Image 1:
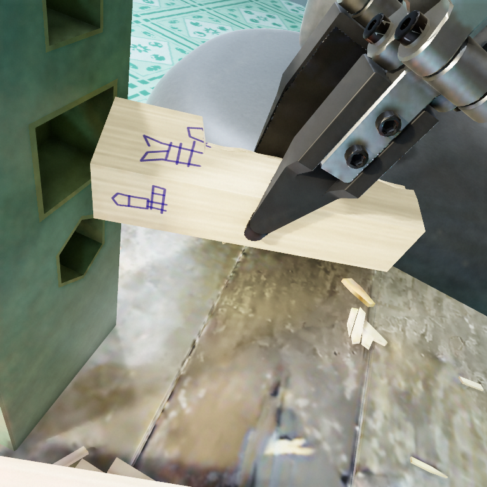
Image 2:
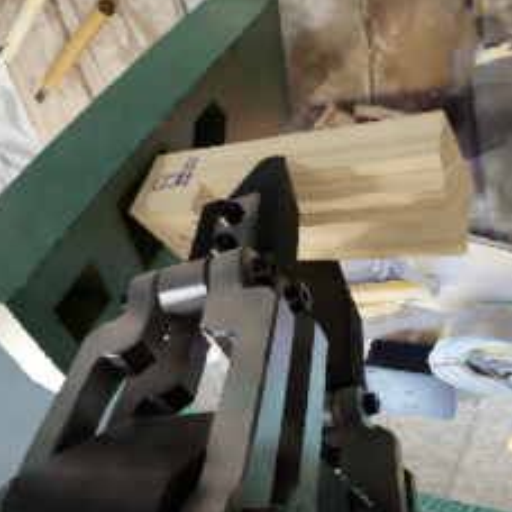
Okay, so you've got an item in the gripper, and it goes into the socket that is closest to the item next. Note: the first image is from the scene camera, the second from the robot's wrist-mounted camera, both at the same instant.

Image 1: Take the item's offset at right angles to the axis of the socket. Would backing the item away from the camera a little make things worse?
Yes

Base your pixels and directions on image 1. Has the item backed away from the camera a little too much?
Yes

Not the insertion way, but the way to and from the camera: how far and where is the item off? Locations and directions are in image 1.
2.5 mm too far from the camera

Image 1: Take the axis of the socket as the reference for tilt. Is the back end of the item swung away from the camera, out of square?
Yes

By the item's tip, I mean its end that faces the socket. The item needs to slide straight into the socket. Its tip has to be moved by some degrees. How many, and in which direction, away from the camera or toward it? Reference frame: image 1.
17 degrees, away from the camera.

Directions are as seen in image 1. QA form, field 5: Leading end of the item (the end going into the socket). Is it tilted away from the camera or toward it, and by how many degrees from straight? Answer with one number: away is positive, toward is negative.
-17°

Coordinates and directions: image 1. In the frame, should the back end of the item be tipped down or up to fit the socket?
down

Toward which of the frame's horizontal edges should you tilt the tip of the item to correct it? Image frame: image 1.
Toward the top edge

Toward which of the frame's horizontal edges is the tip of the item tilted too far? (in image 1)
Toward the bottom edge
